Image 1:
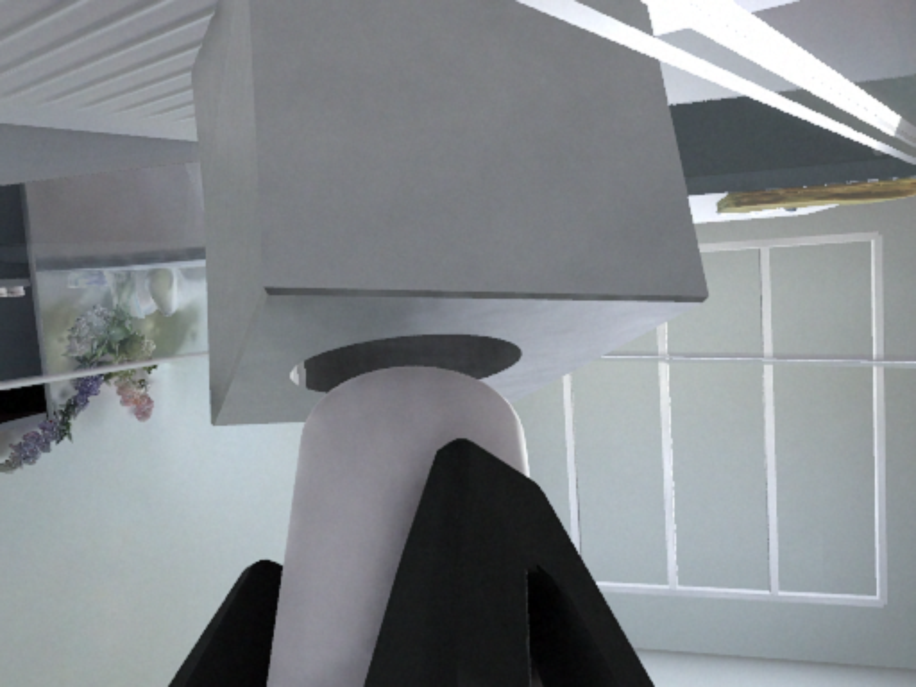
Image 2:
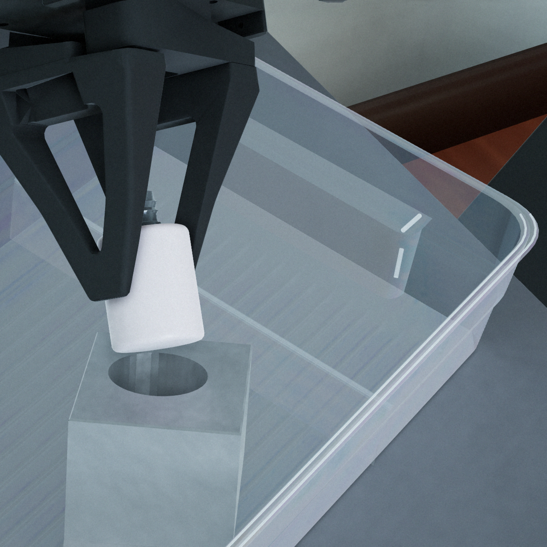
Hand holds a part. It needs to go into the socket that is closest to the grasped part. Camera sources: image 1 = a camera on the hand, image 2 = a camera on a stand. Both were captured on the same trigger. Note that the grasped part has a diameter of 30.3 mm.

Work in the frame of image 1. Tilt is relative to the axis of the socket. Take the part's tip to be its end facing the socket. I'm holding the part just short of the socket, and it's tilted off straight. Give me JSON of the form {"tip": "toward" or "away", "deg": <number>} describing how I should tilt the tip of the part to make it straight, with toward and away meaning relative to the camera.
{"tip": "toward", "deg": 31}
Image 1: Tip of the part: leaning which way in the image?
Right
